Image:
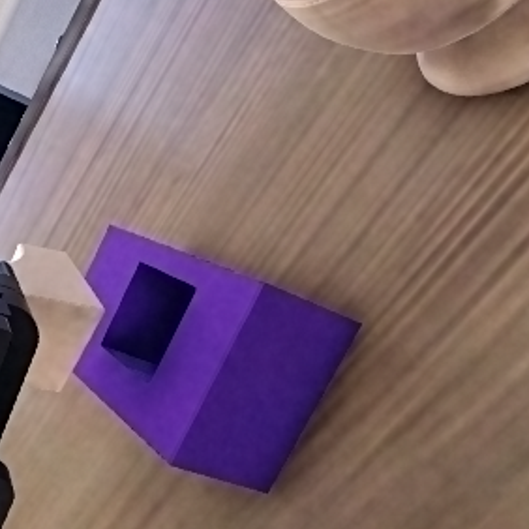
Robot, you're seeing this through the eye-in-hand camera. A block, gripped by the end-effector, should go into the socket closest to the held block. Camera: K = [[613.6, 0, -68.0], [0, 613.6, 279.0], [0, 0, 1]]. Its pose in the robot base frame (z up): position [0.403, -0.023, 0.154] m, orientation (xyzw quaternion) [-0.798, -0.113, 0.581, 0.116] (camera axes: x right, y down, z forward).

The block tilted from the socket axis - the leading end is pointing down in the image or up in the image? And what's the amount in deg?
8 deg up
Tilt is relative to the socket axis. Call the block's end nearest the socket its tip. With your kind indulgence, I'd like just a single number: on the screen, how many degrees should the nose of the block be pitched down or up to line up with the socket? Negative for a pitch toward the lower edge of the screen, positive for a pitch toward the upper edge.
-8°
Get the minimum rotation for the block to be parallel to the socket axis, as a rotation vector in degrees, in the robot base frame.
[-8, -2, 0]
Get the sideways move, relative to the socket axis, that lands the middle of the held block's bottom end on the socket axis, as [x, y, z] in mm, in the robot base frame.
[-2.9, 8.8, 0.0]
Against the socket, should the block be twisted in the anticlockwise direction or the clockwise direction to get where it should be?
anticlockwise
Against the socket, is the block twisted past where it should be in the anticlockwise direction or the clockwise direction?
clockwise
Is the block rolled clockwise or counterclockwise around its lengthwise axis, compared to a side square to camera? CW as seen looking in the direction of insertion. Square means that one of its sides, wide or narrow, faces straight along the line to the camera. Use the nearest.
Clockwise
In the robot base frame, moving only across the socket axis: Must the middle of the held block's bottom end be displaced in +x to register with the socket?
No
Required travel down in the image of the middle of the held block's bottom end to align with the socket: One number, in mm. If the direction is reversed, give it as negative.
-8.4
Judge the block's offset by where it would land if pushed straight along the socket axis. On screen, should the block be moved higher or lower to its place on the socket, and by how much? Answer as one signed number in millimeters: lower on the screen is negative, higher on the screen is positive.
+8.4 mm
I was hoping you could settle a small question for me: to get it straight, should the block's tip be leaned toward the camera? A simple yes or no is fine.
Yes
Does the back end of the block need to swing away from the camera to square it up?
Yes
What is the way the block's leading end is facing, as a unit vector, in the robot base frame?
[-0.03, 0.14, -0.99]
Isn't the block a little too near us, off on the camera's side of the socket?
Yes
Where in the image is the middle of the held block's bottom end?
[65, 321]
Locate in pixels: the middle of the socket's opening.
[144, 319]
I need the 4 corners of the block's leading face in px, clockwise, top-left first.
[69, 253], [110, 310], [62, 393], [29, 330]
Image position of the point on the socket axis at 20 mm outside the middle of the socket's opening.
[90, 299]
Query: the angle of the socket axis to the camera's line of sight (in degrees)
54
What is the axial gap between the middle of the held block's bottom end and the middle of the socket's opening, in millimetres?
27.3
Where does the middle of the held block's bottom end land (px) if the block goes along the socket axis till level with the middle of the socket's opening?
[141, 348]
